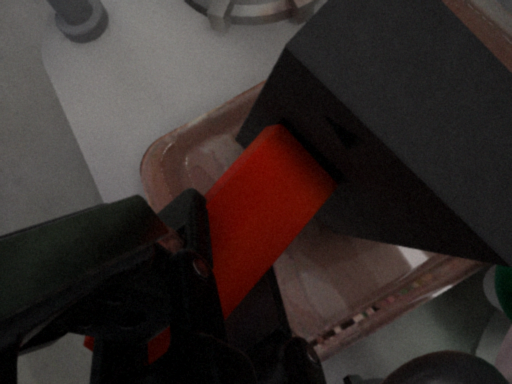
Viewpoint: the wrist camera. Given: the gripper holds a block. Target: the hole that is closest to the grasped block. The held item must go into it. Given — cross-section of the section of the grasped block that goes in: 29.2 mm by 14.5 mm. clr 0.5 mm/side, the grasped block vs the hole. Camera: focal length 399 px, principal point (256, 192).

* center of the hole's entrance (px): (310, 152)
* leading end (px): (302, 154)
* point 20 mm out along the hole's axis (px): (271, 196)
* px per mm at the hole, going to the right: 3.0
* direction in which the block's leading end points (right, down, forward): [0.65, -0.74, 0.13]
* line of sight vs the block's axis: 73.9 degrees
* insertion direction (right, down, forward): [0.67, -0.73, 0.13]
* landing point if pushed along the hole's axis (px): (307, 149)
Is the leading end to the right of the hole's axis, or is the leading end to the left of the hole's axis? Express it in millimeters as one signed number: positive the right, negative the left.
-2
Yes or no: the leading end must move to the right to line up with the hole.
yes
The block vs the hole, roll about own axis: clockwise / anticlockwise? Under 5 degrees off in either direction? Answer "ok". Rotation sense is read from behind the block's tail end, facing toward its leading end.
clockwise
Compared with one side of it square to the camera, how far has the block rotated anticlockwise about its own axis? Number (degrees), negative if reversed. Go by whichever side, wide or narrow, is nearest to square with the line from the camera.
-18.8
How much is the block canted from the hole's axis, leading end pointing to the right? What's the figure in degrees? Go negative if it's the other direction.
-0.9
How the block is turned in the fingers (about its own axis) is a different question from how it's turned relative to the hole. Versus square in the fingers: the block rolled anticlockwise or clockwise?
anticlockwise
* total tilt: 1.0 degrees
